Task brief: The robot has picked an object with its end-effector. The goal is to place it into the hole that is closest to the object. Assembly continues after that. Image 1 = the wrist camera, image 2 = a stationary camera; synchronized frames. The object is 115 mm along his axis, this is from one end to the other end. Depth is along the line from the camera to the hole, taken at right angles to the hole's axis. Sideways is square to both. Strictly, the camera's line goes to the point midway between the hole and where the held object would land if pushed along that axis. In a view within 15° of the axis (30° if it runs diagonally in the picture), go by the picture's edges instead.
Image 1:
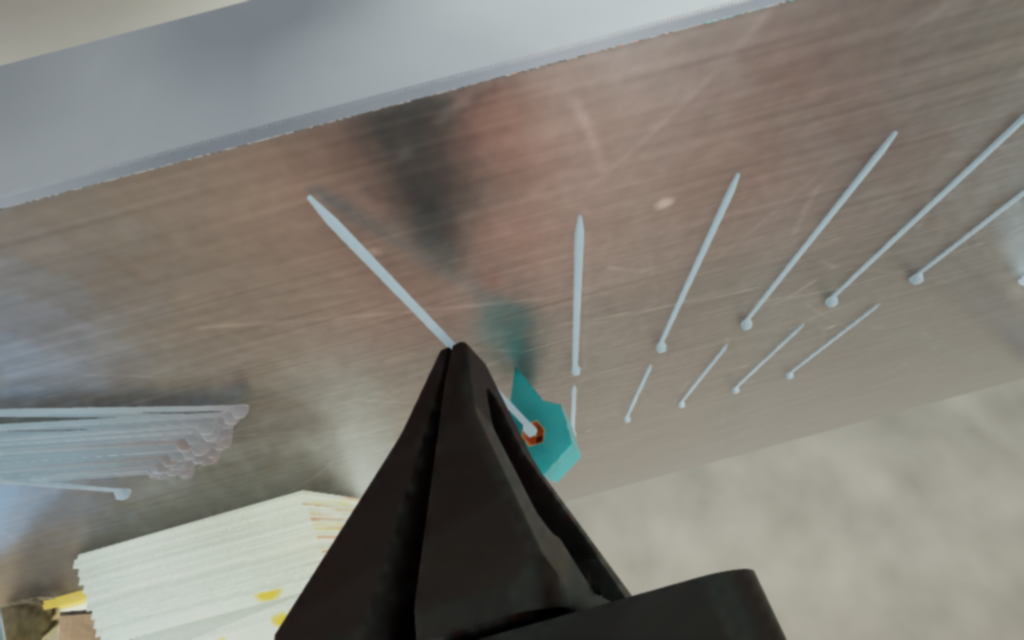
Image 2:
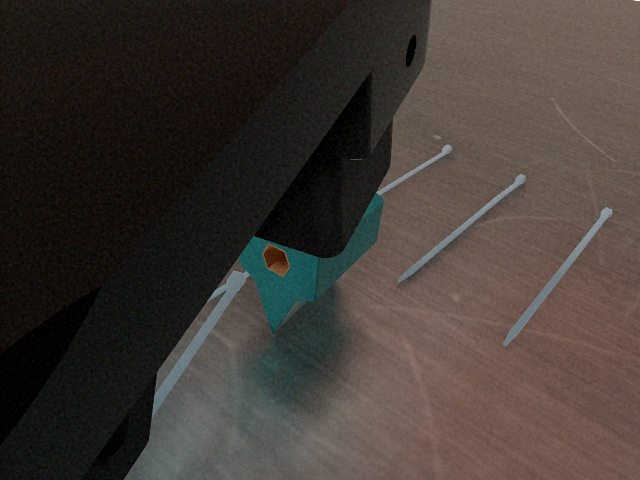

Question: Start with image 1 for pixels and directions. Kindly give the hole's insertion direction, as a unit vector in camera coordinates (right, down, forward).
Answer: [0.23, 0.40, 0.89]

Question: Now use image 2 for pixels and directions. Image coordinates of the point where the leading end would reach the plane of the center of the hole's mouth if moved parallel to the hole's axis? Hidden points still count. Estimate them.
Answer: (271, 250)

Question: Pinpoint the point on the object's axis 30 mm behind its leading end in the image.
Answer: (176, 367)

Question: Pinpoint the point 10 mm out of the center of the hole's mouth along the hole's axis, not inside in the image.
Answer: (254, 277)

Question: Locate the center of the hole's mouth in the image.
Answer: (276, 260)

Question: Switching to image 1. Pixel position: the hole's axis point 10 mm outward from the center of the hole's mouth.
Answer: (528, 428)

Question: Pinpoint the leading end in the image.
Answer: (533, 432)

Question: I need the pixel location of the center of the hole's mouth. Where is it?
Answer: (533, 433)

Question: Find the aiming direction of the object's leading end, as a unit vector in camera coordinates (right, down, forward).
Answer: [0.41, 0.57, 0.71]

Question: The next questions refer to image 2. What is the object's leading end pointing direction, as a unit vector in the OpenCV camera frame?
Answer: [0.42, -0.70, 0.57]

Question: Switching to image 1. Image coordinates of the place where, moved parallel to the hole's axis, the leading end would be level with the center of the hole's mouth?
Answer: (539, 439)

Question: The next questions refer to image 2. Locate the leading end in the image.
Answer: (241, 273)

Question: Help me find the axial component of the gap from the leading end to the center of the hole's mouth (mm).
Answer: 13.2 mm

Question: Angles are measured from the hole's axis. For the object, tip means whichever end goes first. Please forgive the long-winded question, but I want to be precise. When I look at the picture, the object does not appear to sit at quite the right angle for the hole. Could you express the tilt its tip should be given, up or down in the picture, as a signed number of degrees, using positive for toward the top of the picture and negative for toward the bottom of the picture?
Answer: -15.9°

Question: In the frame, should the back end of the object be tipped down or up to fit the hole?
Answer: up

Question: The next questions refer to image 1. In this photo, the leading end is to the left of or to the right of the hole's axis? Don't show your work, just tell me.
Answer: Right

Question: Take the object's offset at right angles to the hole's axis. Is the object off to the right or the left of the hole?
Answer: It's off to the right.
